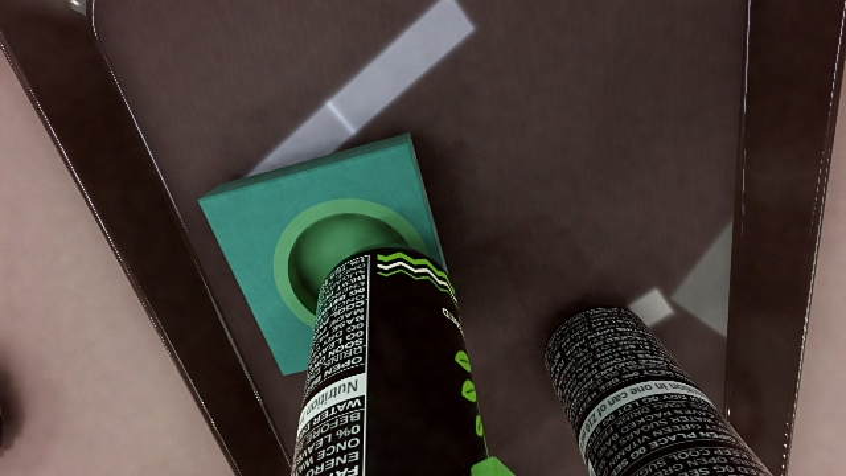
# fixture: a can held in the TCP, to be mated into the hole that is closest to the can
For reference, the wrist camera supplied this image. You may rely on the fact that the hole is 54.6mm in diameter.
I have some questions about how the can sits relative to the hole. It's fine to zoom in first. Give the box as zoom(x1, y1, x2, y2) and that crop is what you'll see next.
zoom(110, 46, 540, 476)
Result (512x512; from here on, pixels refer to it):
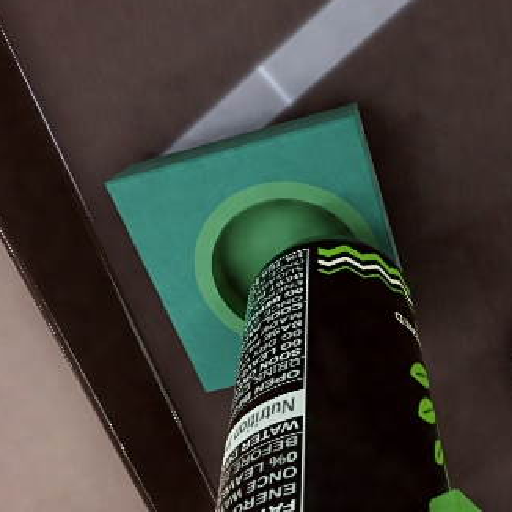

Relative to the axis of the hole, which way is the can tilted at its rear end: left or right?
right

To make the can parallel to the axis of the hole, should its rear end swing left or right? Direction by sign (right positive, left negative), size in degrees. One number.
-7

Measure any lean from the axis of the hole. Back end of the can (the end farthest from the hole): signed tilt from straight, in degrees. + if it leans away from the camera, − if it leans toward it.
12°

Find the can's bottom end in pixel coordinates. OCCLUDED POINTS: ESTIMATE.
(329, 283)

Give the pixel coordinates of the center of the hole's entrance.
(288, 271)

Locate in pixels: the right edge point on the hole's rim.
(363, 285)

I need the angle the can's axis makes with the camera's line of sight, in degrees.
42

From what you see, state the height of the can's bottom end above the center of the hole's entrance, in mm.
8.2

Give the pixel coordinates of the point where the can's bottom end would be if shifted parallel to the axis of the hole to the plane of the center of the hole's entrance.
(331, 272)
